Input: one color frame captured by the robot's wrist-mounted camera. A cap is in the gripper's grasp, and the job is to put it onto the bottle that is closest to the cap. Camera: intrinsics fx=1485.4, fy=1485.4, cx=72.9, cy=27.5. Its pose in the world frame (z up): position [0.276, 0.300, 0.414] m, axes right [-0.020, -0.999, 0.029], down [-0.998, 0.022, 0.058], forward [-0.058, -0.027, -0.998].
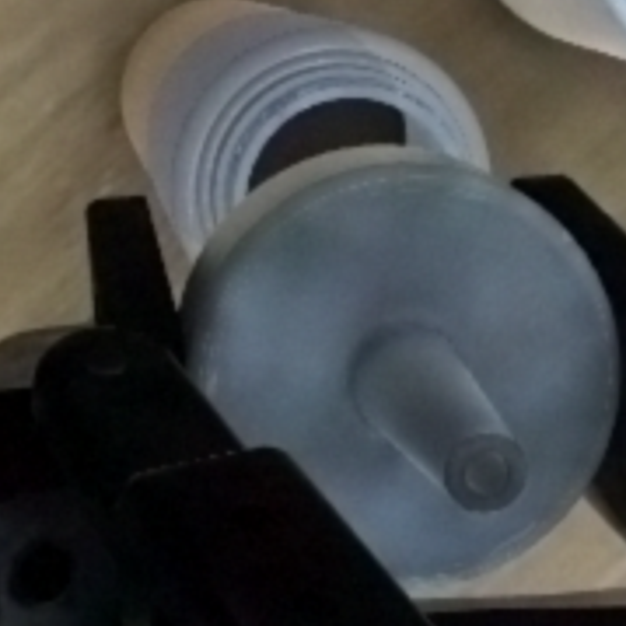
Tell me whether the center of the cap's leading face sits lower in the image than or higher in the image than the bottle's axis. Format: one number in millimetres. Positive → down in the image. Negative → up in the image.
2.5

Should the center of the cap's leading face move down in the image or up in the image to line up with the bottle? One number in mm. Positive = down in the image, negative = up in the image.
-2.5

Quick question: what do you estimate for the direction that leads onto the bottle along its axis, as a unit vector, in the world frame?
[0.00, 0.00, -1.00]

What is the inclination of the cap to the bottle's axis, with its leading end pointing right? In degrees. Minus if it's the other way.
-0.3

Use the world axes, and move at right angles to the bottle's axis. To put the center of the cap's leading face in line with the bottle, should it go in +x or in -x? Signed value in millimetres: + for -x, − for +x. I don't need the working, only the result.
-2.3

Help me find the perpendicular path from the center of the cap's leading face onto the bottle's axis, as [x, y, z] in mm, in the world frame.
[2.3, -11.6, 0.0]

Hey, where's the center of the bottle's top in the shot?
(352, 203)

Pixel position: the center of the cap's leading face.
(379, 348)

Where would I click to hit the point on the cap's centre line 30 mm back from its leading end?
(473, 455)

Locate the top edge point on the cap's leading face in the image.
(381, 143)

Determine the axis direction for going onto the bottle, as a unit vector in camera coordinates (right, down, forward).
[-0.03, -0.06, 1.00]

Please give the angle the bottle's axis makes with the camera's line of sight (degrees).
15.8°

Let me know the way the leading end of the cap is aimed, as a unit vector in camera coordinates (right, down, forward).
[-0.03, -0.06, 1.00]

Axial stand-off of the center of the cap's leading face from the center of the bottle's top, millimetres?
65.7 mm

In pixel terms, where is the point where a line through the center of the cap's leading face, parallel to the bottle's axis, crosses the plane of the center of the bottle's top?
(270, 221)
